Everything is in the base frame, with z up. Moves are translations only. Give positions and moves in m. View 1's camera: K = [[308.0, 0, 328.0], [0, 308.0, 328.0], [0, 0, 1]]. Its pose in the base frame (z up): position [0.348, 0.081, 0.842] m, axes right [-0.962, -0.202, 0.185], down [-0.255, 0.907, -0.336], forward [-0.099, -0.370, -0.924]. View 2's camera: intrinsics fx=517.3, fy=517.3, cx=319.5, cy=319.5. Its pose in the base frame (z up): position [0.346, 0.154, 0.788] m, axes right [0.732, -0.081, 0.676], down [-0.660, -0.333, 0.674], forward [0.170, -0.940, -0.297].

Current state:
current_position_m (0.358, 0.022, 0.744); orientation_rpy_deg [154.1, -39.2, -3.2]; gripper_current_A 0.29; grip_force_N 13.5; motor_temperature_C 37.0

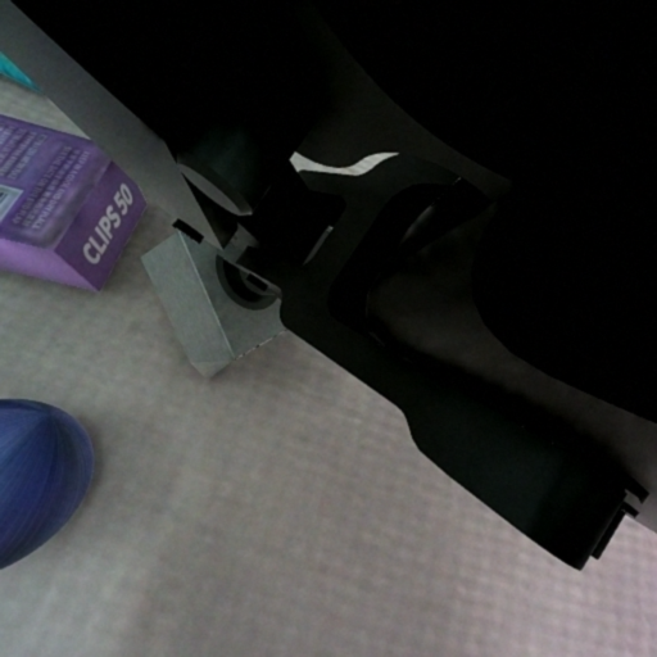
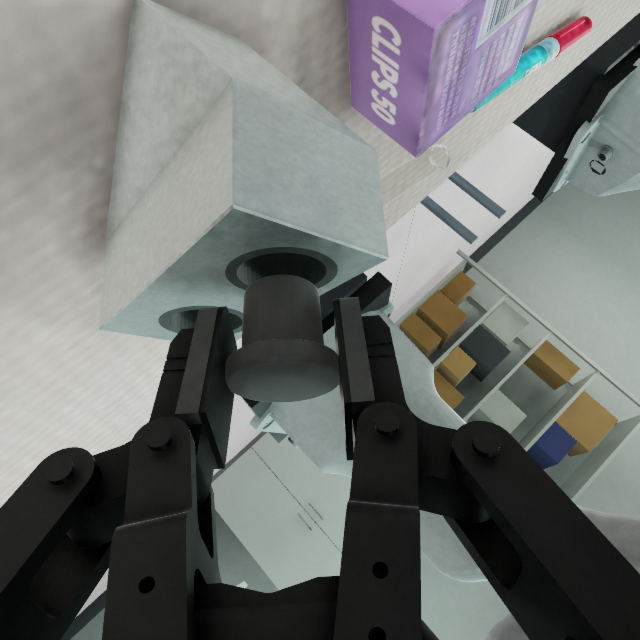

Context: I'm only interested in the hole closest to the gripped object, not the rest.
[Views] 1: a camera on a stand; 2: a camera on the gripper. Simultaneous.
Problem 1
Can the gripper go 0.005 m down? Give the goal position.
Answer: (0.358, 0.022, 0.739)
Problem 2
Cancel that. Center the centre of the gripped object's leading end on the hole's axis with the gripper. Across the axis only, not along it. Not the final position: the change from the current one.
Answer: (0.000, 0.000, 0.000)
